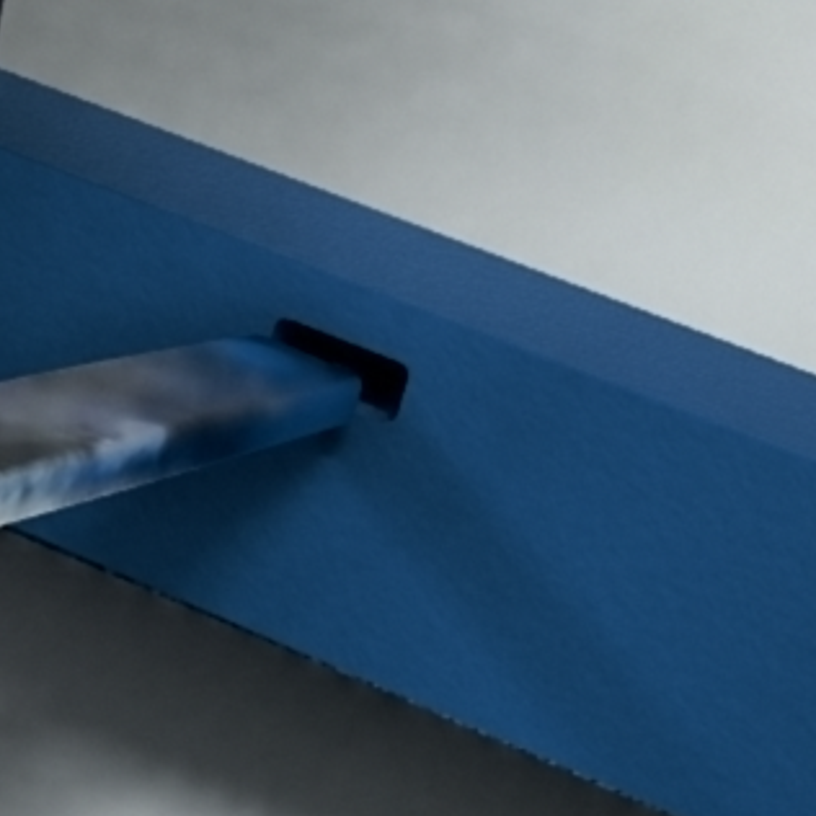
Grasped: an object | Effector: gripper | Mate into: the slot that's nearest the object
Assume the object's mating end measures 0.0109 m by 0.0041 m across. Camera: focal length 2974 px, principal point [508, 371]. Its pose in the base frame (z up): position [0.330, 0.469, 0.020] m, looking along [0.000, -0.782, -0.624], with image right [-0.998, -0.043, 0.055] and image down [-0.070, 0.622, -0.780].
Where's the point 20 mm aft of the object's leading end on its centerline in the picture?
[174, 411]

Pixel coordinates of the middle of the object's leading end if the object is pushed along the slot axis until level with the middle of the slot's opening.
[314, 374]

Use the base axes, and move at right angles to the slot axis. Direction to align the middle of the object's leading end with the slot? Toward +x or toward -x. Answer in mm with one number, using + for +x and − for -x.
-2

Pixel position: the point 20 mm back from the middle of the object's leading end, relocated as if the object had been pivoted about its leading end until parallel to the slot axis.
[175, 407]

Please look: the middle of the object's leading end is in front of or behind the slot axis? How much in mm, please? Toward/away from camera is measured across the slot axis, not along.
2 mm behind

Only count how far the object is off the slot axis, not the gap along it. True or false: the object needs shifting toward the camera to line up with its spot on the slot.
True

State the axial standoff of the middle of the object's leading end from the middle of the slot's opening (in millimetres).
2

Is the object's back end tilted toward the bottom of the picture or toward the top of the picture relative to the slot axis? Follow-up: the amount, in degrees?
1° down

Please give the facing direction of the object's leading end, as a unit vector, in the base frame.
[-0.38, -0.80, -0.46]

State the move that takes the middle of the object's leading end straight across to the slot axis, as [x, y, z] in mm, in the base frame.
[-1.6, 0.3, 0.8]

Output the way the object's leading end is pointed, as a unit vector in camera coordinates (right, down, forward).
[0.39, -0.12, 0.91]

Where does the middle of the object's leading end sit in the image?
[304, 377]

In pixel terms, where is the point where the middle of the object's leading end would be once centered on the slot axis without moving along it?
[325, 373]

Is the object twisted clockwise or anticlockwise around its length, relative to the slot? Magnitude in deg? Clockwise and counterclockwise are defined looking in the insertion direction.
1° clockwise

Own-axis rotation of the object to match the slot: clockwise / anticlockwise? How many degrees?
1° anticlockwise

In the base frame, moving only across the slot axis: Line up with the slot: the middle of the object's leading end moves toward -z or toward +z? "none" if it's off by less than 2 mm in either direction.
none

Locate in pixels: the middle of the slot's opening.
[335, 370]

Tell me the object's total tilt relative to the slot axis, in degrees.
1
